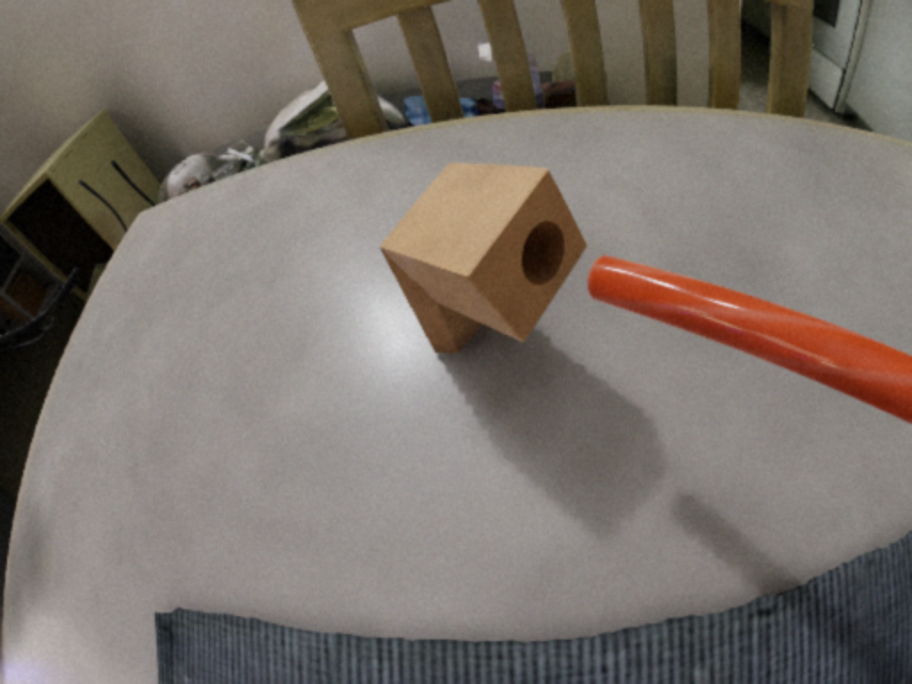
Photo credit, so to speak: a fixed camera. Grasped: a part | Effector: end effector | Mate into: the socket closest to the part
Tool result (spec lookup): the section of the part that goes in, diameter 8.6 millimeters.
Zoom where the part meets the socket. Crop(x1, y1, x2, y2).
crop(460, 150, 740, 430)
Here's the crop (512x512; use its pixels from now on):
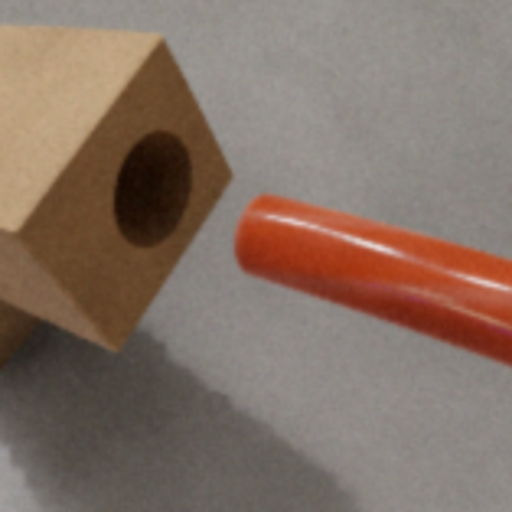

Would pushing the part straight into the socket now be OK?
Yes. It's lined up and straight, so slide it straight in.

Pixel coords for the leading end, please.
[256, 233]

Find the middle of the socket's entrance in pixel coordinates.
[155, 190]

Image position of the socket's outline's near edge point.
[117, 179]

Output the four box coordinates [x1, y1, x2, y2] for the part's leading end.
[232, 192, 278, 274]

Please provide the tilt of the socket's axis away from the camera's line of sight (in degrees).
52°

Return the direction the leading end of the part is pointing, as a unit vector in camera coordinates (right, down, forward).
[-0.61, -0.32, 0.73]

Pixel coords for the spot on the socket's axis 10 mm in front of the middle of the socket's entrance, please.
[229, 210]

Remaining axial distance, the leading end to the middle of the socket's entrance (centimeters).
1.29 cm

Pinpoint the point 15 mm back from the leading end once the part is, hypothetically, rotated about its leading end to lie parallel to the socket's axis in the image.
[387, 276]

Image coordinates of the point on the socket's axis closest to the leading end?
[252, 217]

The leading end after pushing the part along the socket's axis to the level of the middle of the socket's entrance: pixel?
[160, 205]
